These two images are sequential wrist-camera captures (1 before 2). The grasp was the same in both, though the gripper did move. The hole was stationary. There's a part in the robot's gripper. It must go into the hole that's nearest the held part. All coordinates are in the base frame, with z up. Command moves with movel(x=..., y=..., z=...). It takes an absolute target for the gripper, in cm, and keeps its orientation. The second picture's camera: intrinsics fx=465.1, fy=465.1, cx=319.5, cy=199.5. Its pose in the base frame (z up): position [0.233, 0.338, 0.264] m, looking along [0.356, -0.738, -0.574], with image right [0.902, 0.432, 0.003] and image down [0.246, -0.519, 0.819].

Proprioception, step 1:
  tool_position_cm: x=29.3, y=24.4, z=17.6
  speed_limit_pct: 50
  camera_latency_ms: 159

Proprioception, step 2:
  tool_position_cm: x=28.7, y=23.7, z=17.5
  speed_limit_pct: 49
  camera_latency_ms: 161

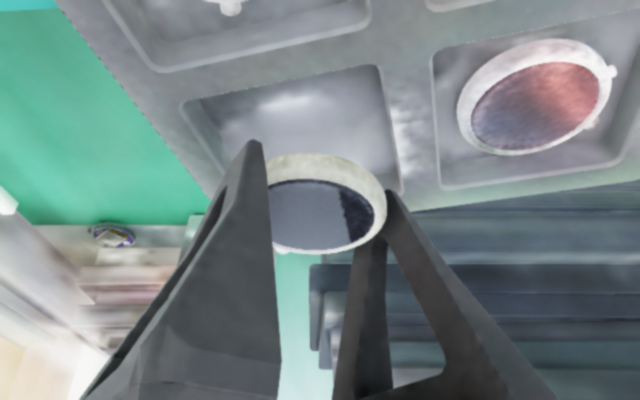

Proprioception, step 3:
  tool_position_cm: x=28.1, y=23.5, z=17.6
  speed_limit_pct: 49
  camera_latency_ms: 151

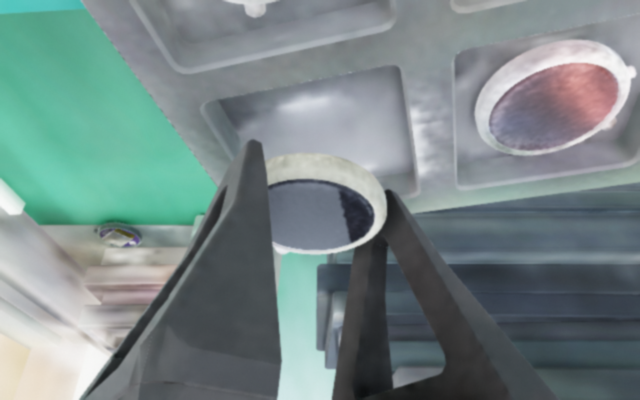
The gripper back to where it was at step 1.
movel(x=29.3, y=24.4, z=17.6)
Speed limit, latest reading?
49%
